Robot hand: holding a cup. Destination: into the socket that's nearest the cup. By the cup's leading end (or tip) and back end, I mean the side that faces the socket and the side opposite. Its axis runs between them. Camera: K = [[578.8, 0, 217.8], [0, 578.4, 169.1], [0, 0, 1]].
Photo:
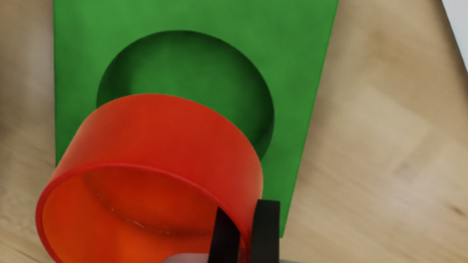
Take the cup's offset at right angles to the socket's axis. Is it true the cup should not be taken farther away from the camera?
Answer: Yes
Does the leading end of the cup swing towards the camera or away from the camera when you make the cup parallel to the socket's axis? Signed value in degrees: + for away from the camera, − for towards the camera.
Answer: +13
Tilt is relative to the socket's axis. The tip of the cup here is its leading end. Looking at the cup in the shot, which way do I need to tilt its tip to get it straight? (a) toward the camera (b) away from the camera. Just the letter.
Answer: b
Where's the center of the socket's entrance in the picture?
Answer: (184, 118)
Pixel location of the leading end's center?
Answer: (168, 168)
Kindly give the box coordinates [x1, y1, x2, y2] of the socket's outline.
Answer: [96, 30, 274, 193]
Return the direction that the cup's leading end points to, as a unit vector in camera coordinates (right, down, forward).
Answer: [0.16, -0.67, 0.72]
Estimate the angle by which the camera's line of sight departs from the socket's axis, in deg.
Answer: 27°
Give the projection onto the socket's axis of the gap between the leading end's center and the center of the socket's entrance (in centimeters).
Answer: 3.14 cm
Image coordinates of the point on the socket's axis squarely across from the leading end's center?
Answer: (168, 160)
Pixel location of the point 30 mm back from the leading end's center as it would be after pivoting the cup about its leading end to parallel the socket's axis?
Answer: (149, 221)
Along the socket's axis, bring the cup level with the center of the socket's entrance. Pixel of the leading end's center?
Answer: (184, 125)
